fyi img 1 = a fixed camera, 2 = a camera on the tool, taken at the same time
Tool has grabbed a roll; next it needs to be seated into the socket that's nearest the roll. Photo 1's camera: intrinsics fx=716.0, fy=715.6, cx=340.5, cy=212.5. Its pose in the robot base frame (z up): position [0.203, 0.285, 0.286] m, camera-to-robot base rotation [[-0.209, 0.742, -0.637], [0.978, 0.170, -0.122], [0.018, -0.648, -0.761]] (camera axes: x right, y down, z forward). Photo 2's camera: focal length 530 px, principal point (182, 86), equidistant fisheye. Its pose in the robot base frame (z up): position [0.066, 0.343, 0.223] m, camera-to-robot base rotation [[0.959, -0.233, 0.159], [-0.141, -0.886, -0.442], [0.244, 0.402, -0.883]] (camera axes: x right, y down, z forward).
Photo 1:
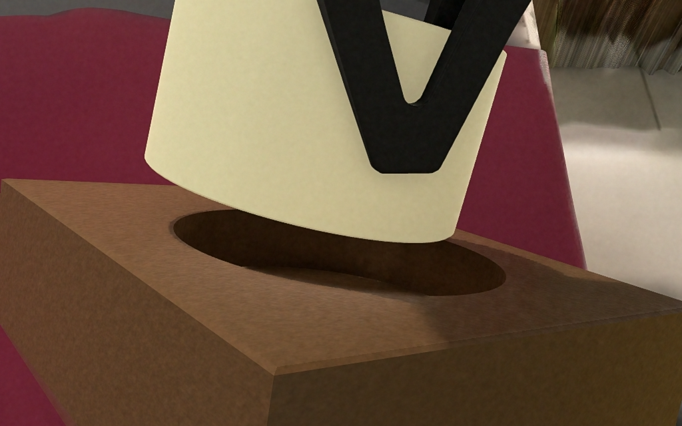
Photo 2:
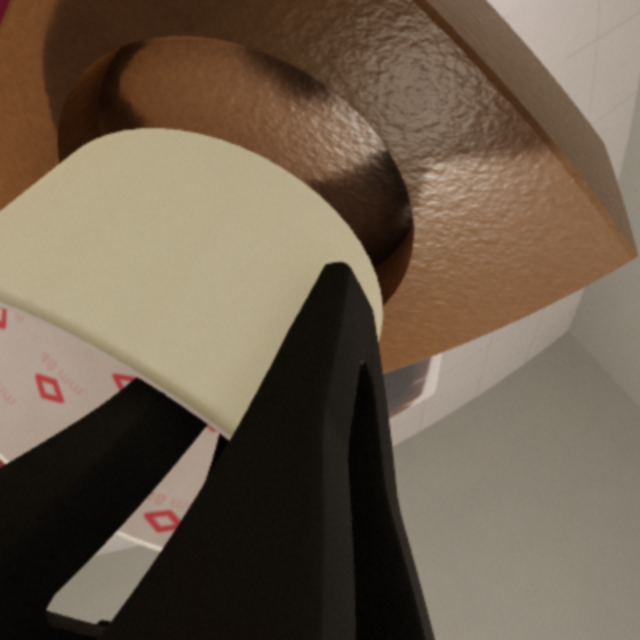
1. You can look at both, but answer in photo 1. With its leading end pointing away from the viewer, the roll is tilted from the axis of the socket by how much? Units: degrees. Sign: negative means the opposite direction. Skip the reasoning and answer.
+2.9
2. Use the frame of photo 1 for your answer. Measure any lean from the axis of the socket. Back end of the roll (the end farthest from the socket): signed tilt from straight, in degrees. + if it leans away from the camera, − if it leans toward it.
-2.9°
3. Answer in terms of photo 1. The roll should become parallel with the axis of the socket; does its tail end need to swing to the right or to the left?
left
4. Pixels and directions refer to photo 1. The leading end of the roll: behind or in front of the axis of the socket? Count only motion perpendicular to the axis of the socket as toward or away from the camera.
behind
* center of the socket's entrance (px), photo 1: (340, 244)
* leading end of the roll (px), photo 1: (302, 189)
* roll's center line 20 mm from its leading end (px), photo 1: (320, 118)
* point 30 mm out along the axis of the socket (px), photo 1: (357, 135)
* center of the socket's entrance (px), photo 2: (216, 217)
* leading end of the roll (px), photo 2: (195, 293)
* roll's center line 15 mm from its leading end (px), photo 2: (166, 338)
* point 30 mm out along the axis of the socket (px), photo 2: (154, 313)
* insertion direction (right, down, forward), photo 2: [0.44, -0.46, 0.77]
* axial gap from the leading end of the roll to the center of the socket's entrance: 13.1 mm
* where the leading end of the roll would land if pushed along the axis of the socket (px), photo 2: (218, 255)
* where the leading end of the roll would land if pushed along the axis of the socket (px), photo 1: (296, 236)
